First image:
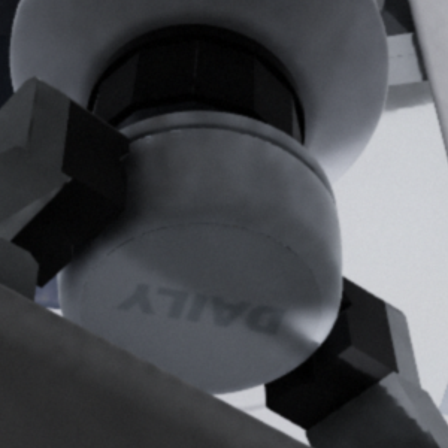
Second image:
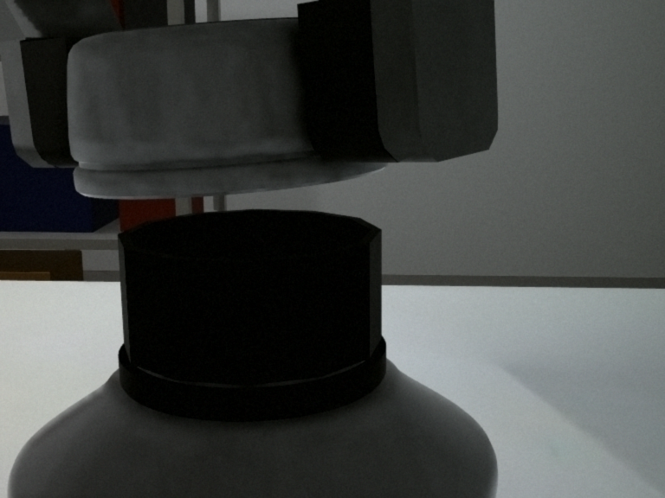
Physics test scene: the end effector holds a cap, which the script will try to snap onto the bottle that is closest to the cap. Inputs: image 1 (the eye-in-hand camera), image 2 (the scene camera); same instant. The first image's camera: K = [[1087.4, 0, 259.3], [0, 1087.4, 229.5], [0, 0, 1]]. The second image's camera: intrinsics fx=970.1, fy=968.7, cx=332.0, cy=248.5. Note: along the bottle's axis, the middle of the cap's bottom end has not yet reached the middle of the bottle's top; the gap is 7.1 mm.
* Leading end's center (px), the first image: (199,220)
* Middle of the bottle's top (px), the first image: (190,189)
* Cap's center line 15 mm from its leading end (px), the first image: (201,292)
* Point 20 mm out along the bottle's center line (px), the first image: (181,277)
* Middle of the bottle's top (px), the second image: (249,231)
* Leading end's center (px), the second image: (234,177)
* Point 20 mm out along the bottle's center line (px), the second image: (245,77)
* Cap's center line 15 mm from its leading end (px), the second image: (223,60)
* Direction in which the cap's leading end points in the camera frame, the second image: [0.07, 0.98, 0.17]
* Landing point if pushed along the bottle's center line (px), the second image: (236,231)
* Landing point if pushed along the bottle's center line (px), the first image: (202,190)

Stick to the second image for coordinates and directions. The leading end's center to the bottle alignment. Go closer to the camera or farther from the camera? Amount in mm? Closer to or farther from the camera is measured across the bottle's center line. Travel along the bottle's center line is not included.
Closer, 0.3 mm

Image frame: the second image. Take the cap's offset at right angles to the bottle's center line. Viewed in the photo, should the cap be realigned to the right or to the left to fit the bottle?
Right

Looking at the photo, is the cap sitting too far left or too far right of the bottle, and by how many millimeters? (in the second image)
Too far left, 1.8 mm

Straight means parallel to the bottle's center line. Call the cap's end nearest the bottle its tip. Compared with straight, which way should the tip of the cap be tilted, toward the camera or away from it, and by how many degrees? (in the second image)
Away from the camera, 3°

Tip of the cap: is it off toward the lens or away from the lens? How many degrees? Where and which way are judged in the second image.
Toward the lens, 3°

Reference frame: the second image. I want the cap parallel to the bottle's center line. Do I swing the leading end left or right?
Left

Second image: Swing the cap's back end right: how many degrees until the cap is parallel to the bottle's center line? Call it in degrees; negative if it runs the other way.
4

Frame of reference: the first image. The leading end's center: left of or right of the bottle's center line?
Right

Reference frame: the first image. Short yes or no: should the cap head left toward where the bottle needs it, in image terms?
Yes
